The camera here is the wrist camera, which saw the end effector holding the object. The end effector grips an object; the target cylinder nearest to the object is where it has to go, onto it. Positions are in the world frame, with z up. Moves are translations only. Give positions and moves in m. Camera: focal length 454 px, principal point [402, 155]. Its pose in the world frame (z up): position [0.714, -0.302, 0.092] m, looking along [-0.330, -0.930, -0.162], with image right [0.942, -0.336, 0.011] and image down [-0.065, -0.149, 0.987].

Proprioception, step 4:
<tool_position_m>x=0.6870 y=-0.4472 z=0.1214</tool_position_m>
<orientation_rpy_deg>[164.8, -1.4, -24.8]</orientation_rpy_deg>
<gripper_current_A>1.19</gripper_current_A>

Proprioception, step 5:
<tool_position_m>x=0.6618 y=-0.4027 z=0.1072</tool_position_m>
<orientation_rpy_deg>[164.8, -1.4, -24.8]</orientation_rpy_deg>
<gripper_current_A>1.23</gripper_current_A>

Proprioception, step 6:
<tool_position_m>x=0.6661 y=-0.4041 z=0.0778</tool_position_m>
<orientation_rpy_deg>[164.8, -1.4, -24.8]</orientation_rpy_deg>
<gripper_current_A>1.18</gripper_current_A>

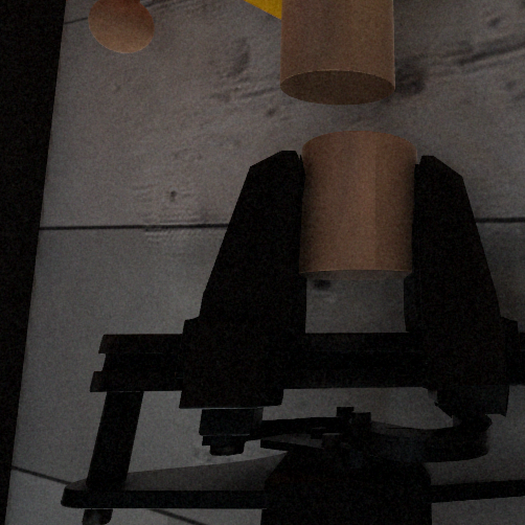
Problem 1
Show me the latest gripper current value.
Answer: 1.18 A
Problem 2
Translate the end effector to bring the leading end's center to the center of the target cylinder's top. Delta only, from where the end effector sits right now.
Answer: x=-0.0040 y=0.0044 z=-0.0153
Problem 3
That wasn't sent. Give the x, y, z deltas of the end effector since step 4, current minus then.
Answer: x=-0.0209 y=0.0431 z=-0.0436
